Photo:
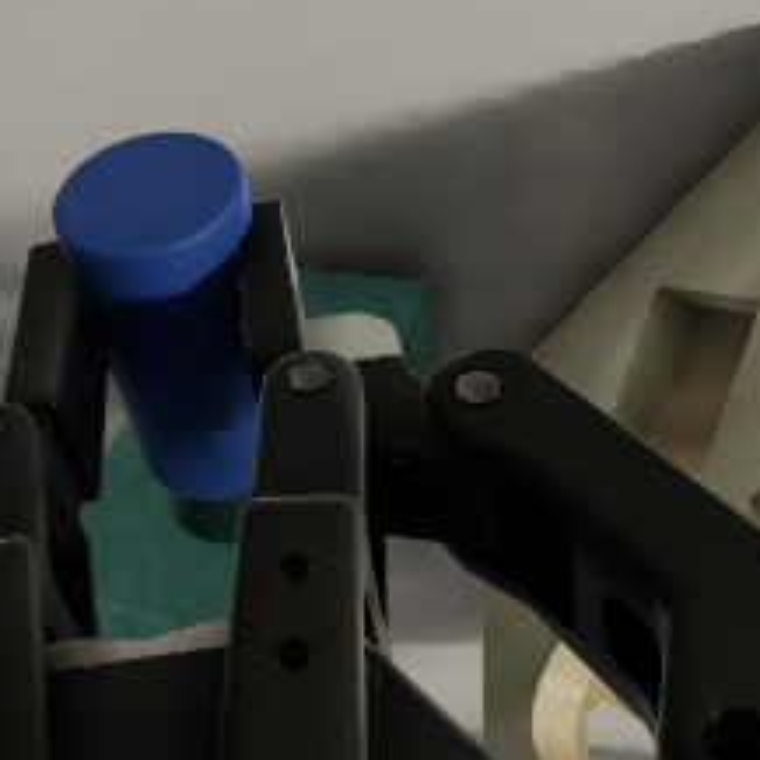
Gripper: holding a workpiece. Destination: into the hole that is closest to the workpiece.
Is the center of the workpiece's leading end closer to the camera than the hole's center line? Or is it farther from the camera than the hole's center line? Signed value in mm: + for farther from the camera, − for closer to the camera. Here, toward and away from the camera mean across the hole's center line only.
-6.9

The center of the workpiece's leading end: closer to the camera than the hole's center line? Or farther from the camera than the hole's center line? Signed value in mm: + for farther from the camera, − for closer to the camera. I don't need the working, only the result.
-6.9

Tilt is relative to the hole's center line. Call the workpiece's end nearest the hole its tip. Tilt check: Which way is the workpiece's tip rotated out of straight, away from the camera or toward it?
The tip is rotated 4.9° away from the camera.
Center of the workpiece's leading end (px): (219, 435)
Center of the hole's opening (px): (239, 482)
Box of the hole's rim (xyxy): [166, 427, 314, 544]
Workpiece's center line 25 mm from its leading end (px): (192, 346)
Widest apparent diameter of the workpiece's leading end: 157 px
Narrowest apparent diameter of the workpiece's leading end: 123 px
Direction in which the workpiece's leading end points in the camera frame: [0.21, 0.71, 0.67]
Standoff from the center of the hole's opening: 21.8 mm
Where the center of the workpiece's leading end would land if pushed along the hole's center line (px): (240, 509)
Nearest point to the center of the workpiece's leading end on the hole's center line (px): (218, 409)
